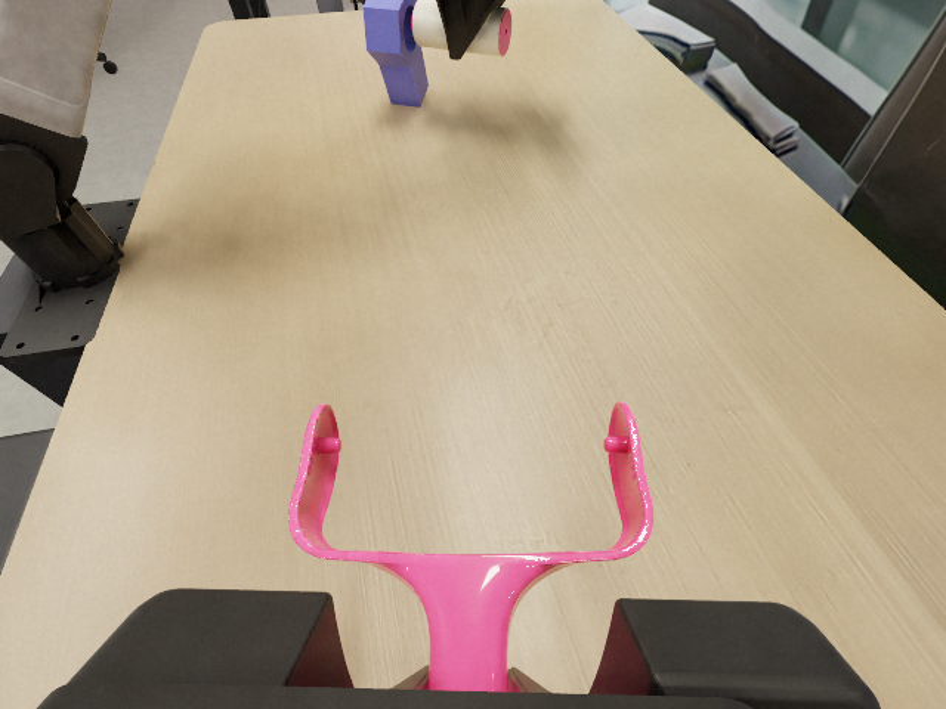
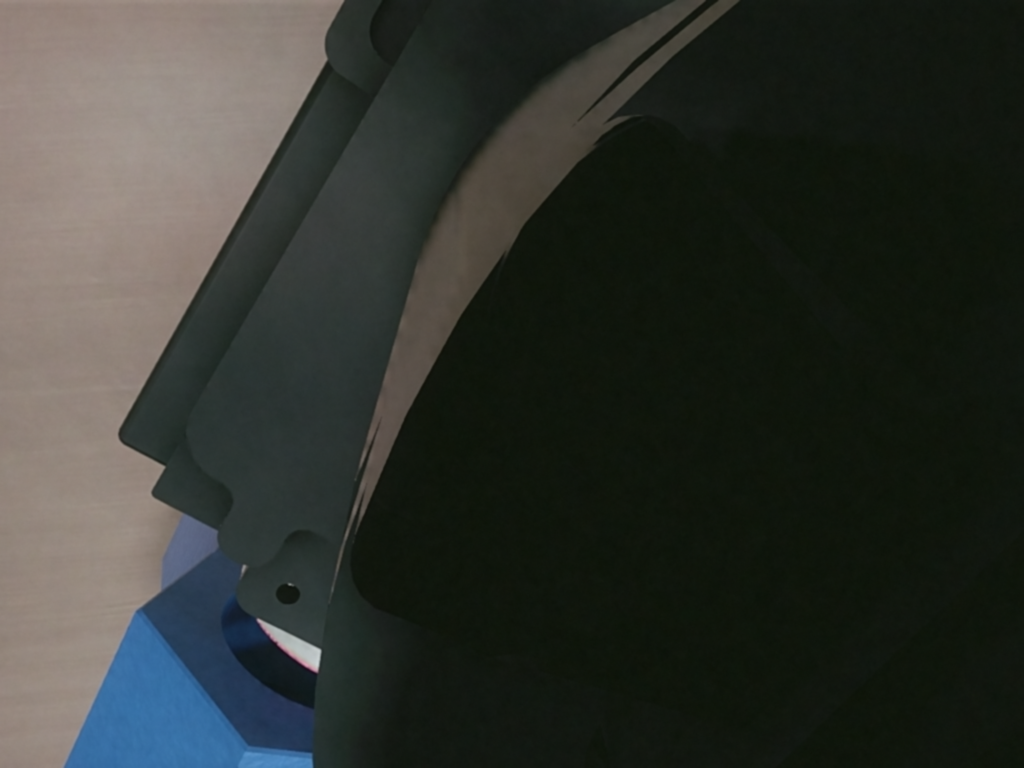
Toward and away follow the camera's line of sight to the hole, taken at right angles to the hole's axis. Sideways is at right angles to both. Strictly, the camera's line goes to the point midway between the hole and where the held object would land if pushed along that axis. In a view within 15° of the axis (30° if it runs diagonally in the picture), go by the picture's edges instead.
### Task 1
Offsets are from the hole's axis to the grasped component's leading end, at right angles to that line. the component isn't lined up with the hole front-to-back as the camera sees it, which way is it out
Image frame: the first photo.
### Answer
forward, toward the camera
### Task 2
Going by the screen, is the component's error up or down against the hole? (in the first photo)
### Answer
The error is up on the screen.
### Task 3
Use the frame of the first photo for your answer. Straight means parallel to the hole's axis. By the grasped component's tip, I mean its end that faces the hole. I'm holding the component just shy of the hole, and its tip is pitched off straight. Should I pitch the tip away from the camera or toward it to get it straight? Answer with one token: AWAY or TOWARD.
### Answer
TOWARD
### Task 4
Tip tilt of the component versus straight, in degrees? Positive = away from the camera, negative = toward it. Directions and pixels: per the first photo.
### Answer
+6.1°
